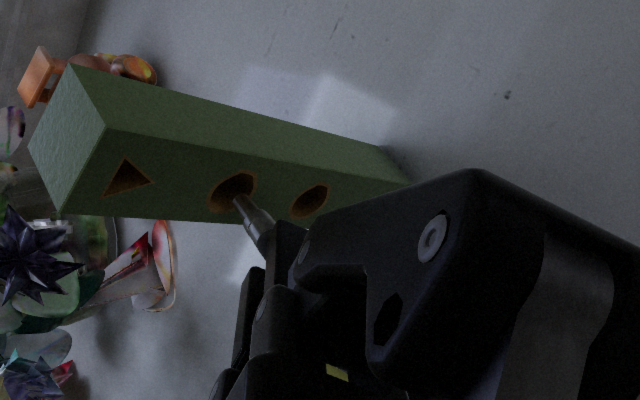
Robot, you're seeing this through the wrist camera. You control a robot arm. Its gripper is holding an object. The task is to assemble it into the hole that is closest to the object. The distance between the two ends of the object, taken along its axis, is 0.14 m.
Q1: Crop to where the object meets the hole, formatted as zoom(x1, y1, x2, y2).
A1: zoom(170, 150, 280, 260)
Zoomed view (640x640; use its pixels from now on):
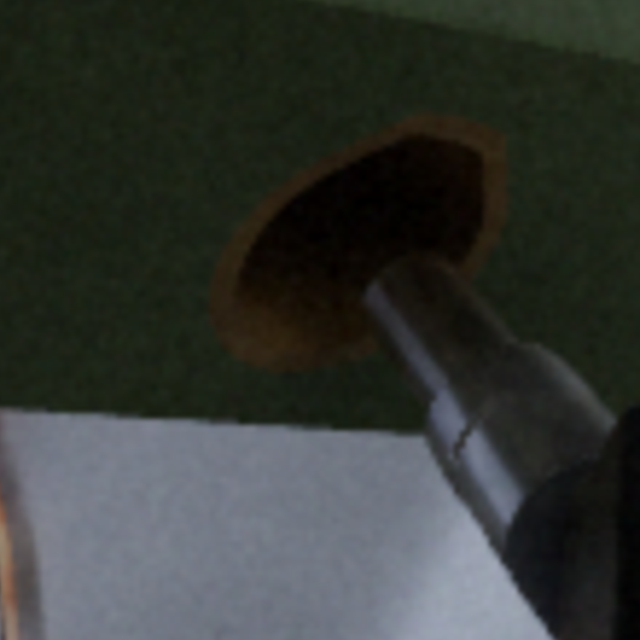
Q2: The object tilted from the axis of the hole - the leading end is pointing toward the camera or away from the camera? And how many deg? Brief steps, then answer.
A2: Leading end at [409, 295]
10 mm back along its center line: [488, 395]
If it were straight, that would be at [497, 419]
The difference has a component of 21.4 px toward the camera
At about 9.94 px/mm, that's 21.4 / 9.94 = 2.2 mm
Its rear end leans asin(2.2 / 10) = 13° that way, so its leading end points away from the camera
Answer: Away, 13°
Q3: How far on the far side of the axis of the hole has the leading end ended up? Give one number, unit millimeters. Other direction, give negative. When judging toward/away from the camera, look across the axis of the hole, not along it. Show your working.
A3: Leading end at [409, 295], hole at [367, 245]
Gap along the axis ≈ 2.9 mm
Pushed straight in, it lands at [384, 259]
Its miss has a component of 21.7 px away from the camera
Scale that way ≈ 10.47 px/mm
Offset = 21.7 / 10.47 = 2.1 mm
Answer: +2.1
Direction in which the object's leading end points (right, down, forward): [-0.51, -0.54, 0.67]
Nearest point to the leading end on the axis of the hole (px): [392, 280]
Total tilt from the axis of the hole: 13°
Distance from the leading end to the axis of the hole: 2.1 mm
